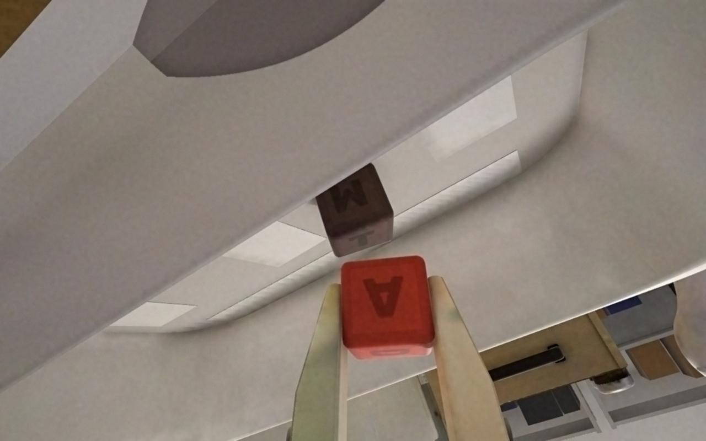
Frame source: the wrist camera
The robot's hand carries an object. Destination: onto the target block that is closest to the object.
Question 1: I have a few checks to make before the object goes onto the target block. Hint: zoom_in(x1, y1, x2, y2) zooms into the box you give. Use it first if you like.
zoom_in(220, 100, 530, 410)
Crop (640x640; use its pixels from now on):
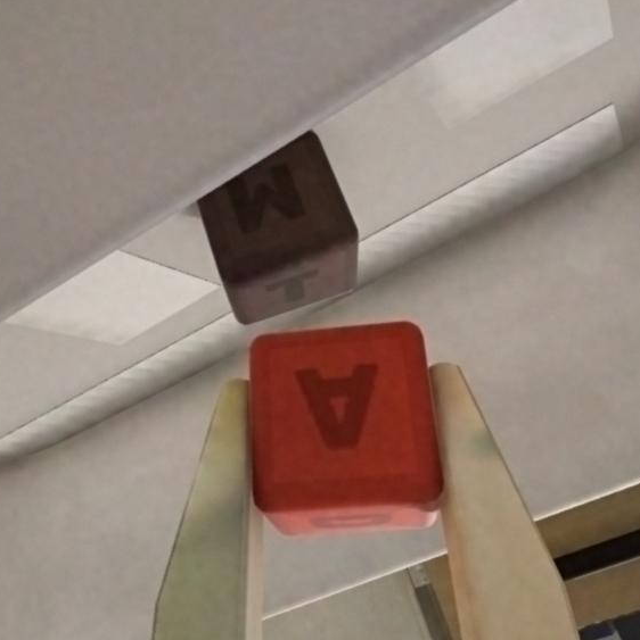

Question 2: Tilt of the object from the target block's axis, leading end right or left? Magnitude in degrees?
right, 15°

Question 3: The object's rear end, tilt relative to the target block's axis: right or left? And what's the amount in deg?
left, 15°

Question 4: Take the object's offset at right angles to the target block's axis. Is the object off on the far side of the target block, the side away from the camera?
No

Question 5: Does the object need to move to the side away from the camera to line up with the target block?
Yes

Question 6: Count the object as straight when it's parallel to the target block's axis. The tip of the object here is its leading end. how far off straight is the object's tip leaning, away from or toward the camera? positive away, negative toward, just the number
+5°

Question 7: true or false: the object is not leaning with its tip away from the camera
false

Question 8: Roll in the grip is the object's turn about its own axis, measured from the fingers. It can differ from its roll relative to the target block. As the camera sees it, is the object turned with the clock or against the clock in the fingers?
against

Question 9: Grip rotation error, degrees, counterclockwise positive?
+2°

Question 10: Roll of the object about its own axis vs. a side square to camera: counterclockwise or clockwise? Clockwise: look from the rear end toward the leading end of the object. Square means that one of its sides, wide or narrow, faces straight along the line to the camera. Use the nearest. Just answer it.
counterclockwise

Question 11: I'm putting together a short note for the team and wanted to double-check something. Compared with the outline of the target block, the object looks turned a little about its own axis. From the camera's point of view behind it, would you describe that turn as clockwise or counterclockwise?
Counterclockwise

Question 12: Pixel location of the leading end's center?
x=338, y=353

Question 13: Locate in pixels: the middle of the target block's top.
x=297, y=287

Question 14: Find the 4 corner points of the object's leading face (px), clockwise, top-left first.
x=249, y=330, x=418, y=315, x=414, y=372, x=273, y=384

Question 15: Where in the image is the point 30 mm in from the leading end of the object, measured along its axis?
x=350, y=498

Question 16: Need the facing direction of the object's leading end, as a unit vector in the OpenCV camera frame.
[-0.04, -0.87, 0.49]

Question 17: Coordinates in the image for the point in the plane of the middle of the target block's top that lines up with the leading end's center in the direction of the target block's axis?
x=301, y=255
